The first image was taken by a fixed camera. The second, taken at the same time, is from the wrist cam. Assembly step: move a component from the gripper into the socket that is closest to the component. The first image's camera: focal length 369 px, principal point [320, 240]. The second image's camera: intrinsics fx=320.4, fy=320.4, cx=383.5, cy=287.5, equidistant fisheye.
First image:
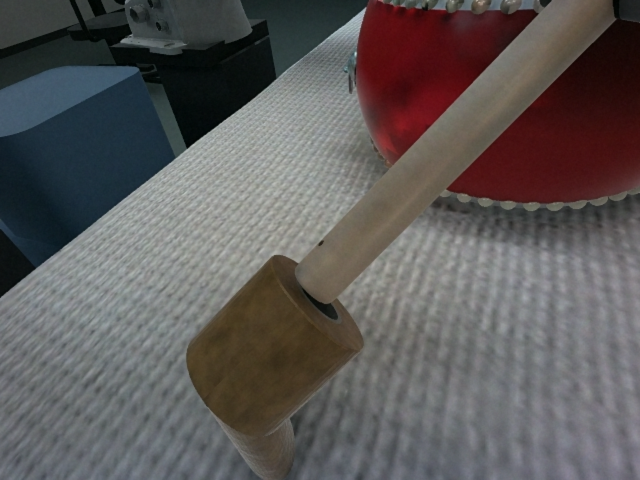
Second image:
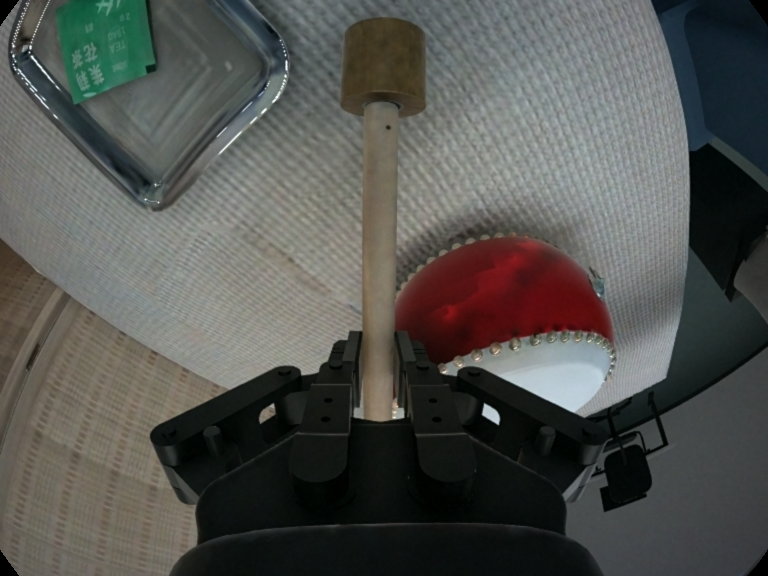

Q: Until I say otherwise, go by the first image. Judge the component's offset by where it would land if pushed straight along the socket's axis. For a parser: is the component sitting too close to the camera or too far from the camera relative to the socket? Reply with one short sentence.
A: It is too close to the camera.
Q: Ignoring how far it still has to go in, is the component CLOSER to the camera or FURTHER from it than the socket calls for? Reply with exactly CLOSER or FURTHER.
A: CLOSER
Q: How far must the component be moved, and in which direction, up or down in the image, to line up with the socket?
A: 4.5 mm down
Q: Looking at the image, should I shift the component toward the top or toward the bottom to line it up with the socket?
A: Shift it toward the bottom of the image.
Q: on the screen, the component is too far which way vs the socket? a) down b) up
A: b
